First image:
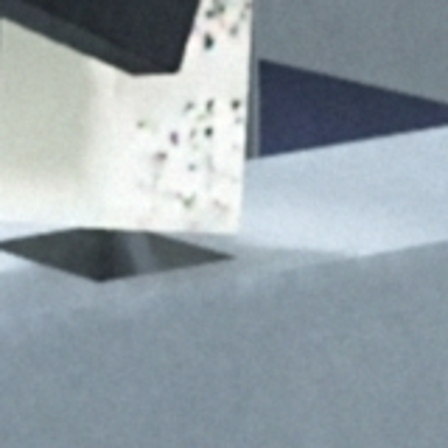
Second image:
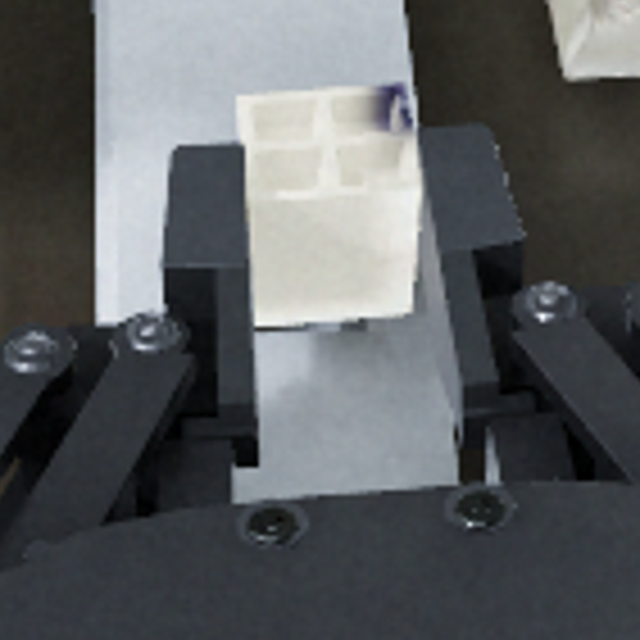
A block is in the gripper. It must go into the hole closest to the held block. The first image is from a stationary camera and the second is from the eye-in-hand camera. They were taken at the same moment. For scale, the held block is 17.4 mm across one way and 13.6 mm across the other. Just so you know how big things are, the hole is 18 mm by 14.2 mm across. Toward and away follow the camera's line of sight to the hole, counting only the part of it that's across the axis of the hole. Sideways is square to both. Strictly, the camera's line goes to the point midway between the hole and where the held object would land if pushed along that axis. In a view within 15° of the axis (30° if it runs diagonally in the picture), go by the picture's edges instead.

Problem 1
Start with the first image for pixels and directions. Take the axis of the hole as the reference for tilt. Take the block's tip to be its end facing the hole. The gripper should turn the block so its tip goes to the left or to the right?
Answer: So the tip goes to the right.
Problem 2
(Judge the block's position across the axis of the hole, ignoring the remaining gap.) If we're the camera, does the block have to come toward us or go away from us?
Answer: away from us
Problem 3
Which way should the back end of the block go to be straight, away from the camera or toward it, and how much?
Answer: Toward the camera, 12.3 degrees.
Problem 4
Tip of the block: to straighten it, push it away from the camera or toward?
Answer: Away
